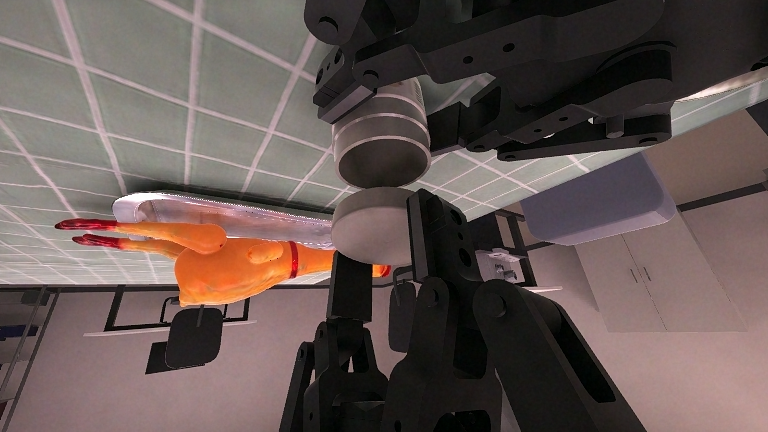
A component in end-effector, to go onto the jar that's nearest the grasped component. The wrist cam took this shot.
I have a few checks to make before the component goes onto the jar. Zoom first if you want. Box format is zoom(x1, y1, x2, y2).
zoom(330, 80, 500, 250)
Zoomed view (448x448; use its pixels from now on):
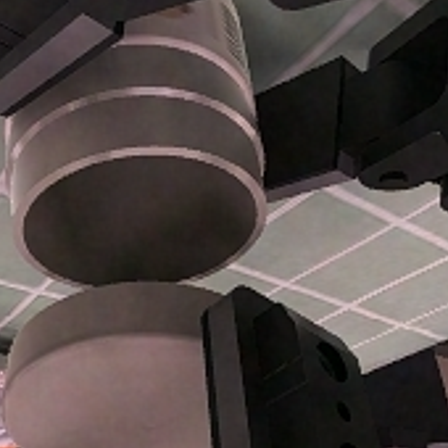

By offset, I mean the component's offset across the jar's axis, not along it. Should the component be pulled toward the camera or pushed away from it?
pulled

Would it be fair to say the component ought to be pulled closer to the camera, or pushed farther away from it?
pulled

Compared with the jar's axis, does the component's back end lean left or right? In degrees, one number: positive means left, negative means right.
5

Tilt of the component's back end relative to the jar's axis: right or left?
Left

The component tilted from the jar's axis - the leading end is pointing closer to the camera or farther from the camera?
Farther

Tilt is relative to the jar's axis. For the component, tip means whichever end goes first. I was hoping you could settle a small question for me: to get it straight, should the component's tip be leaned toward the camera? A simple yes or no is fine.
Yes

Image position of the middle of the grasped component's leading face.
(148, 375)

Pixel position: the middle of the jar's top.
(140, 233)

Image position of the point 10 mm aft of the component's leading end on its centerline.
(148, 420)

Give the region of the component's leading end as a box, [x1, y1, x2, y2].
[8, 280, 287, 442]

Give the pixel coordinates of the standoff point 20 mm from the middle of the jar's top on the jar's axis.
(151, 333)

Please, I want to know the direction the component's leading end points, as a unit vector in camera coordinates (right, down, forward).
[0.01, -0.80, 0.59]

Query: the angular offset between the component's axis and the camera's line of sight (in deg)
55°

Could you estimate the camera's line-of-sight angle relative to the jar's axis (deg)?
57°

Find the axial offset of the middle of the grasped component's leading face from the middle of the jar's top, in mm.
21.5 mm

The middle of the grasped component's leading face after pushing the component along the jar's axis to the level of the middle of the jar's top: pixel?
(138, 277)
